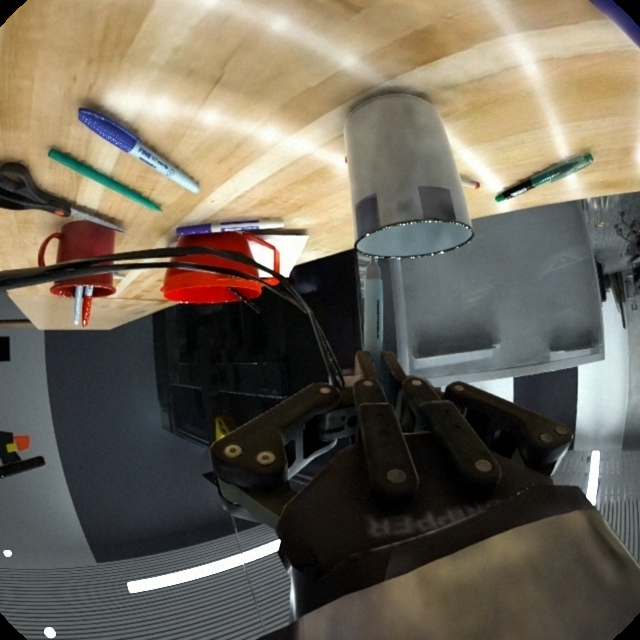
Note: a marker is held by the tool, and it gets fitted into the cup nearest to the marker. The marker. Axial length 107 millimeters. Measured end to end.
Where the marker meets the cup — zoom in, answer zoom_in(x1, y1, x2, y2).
zoom_in(140, 120, 520, 500)
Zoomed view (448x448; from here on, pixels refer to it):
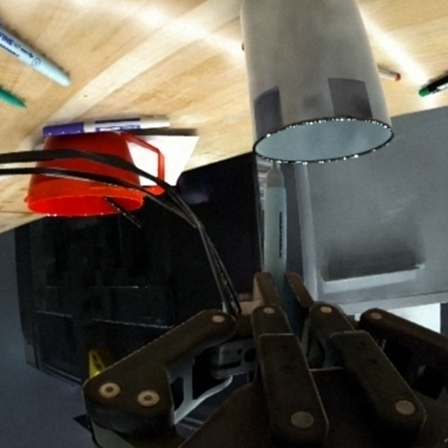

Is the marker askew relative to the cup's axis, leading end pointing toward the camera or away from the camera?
Away

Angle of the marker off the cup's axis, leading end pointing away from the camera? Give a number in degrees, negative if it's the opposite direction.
3.7

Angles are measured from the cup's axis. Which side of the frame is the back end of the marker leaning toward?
Left

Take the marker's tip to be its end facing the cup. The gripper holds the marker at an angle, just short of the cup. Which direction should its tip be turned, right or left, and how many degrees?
Left, 4.2 degrees

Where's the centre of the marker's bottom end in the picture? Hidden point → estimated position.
(274, 161)

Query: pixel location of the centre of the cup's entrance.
(323, 145)

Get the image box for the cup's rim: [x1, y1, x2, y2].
[255, 119, 391, 162]

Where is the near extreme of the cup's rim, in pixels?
(326, 120)

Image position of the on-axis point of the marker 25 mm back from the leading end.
(275, 210)

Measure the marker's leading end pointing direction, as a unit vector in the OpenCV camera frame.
[0.02, -0.99, 0.11]

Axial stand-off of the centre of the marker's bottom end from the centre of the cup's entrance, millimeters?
7 mm

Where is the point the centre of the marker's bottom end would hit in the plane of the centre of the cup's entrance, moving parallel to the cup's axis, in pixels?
(273, 148)

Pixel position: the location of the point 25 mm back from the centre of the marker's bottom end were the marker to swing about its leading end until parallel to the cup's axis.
(279, 210)

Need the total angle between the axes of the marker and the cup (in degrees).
5.5°
